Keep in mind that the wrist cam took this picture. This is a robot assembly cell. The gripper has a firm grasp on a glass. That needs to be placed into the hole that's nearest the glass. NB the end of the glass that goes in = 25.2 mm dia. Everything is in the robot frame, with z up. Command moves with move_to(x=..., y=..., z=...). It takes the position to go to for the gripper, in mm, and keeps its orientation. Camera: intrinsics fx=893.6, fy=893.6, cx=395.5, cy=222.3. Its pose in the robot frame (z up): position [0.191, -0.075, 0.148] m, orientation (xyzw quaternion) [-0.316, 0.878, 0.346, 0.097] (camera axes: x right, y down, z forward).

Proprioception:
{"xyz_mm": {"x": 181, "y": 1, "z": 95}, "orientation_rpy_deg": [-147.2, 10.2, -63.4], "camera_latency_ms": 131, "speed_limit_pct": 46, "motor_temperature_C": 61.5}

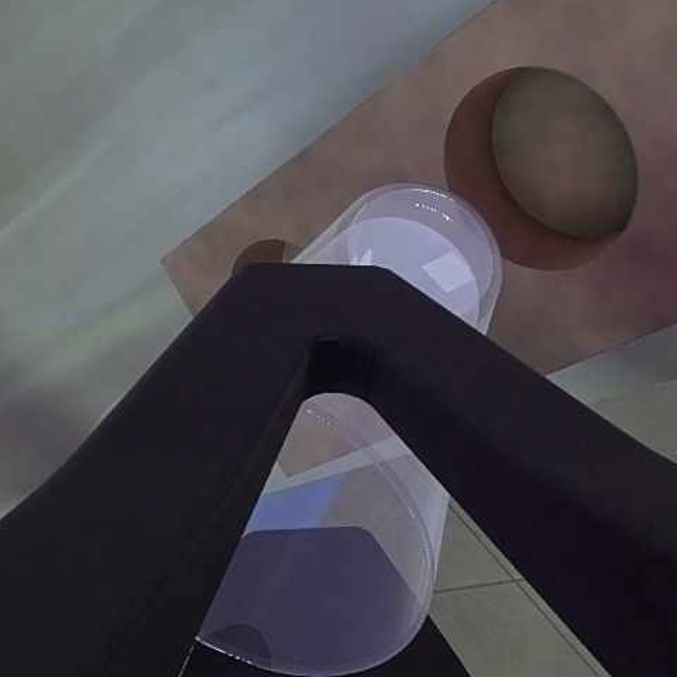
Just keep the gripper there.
move_to(x=181, y=1, z=95)

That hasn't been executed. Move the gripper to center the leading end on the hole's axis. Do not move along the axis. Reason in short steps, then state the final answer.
Now at {"x": 181, "y": 1, "z": 95}
Move by {"x": -2, "y": -18, "z": -1}
x: 181 - 2 = 179
y: 1 - 18 = -17
z: 95 - 1 = 94
Answer: move_to(x=179, y=-17, z=94)
